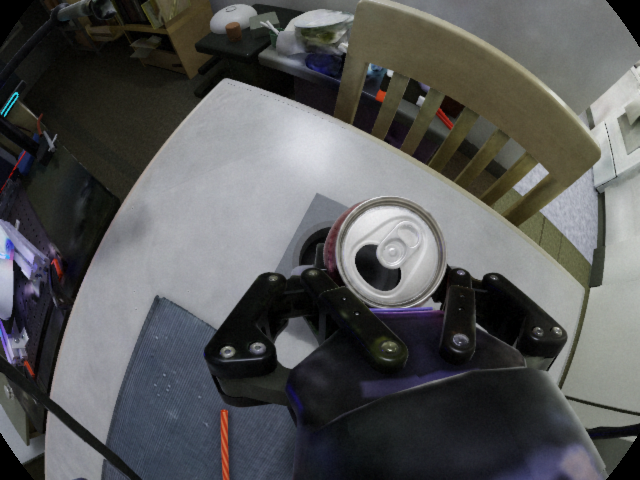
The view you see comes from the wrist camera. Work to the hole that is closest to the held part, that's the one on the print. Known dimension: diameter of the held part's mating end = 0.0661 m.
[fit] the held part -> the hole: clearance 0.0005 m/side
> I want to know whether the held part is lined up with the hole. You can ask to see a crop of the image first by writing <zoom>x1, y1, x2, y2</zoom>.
<zoom>230, 180, 420, 370</zoom>
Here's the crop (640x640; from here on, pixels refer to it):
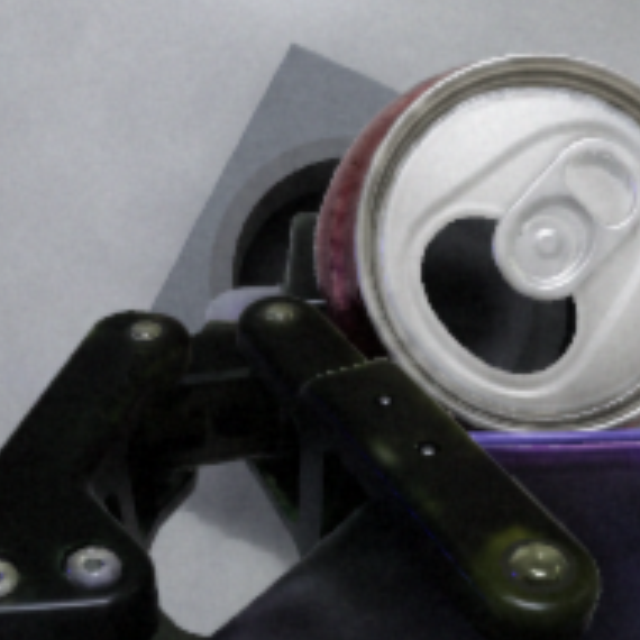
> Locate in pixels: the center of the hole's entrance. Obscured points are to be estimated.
(354, 273)
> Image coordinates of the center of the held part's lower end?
(446, 311)
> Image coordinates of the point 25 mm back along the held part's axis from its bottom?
(459, 303)
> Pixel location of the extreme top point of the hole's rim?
(352, 156)
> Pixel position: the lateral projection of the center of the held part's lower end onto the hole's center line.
(355, 272)
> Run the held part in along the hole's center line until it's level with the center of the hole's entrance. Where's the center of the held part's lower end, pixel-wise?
(444, 312)
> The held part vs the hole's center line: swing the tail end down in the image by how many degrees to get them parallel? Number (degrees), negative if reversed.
-2
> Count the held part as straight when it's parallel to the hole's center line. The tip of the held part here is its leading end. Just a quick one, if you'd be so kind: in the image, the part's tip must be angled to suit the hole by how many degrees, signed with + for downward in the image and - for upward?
+2°
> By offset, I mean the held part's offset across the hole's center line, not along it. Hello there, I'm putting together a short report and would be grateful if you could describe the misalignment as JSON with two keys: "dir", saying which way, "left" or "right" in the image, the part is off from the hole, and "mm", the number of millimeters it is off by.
{"dir": "right", "mm": 25.0}
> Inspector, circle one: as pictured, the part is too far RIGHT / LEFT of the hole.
Right
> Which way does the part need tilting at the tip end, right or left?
Left
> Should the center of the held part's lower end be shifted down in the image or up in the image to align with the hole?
up
